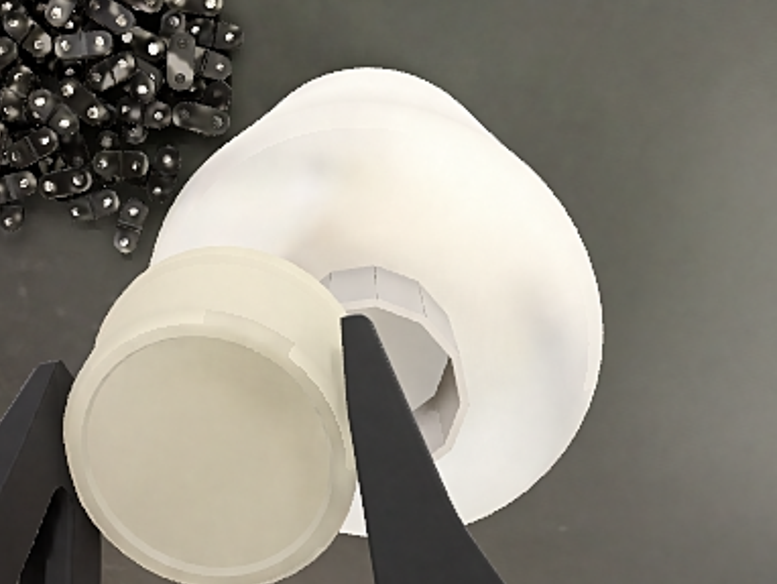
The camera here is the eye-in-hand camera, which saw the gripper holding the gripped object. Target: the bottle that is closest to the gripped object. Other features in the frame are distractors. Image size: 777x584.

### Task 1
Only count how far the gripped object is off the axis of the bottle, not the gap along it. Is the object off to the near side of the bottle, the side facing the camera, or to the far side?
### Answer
near
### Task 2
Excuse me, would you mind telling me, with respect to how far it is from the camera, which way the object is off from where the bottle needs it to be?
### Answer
Too near the camera
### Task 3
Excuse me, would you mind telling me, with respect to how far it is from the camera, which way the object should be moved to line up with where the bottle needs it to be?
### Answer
Farther from the camera
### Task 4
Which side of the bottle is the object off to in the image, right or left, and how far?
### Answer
Left, 21.8 mm
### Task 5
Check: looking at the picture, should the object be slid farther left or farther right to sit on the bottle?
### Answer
Farther right
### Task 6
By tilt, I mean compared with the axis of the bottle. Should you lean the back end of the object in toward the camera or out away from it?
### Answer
toward
